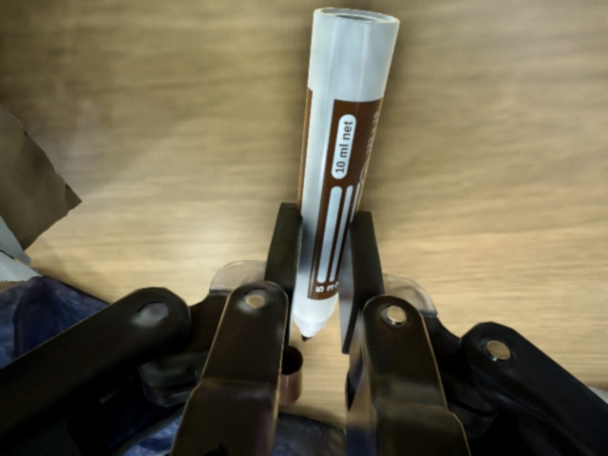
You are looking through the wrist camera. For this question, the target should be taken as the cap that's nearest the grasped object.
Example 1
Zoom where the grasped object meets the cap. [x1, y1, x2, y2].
[230, 270, 380, 420]
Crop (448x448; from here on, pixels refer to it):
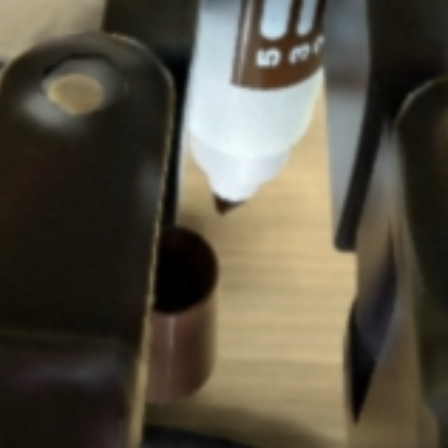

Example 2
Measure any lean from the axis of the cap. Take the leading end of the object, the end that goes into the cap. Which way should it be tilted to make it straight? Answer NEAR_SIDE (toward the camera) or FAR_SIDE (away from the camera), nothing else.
FAR_SIDE

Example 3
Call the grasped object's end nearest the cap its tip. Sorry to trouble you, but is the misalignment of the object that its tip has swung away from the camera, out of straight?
No

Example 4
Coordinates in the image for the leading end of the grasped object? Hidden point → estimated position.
x=232, y=208

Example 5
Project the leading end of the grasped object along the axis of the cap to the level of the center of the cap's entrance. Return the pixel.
x=216, y=305

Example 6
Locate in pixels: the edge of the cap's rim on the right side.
x=215, y=274

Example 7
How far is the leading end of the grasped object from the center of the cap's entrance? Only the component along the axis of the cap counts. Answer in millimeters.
24.2 mm

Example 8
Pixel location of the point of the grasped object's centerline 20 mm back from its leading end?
x=247, y=107

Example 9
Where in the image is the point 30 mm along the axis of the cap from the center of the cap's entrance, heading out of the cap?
x=181, y=143

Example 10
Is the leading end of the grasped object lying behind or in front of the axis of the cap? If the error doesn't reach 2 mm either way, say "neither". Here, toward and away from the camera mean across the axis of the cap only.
in front
